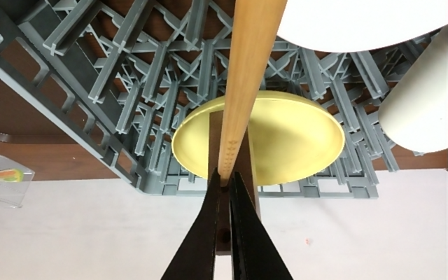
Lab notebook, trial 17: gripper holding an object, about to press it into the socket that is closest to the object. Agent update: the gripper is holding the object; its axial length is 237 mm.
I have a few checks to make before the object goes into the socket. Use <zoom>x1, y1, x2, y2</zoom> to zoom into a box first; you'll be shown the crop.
<zoom>180, 140, 280, 240</zoom>
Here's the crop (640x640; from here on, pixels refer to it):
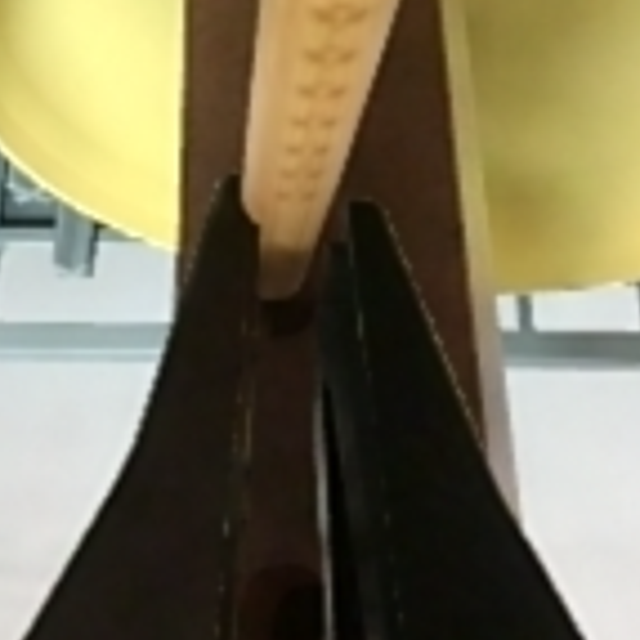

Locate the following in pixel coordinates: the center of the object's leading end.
(269, 268)

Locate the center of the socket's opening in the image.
(279, 300)

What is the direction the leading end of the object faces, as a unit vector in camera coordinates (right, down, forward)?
[-0.06, 0.42, 0.91]

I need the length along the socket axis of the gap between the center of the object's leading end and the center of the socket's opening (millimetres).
17.6 mm

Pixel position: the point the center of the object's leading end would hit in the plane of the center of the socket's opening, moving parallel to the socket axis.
(310, 324)

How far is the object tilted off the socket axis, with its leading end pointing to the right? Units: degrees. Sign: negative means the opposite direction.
-18

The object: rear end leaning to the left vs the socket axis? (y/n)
no

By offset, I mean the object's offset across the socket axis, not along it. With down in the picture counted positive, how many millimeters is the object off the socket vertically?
3.3 mm

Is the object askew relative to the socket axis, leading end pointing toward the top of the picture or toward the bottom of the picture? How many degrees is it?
up, 9°

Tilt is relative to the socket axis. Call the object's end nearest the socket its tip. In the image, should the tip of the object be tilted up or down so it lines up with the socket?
down
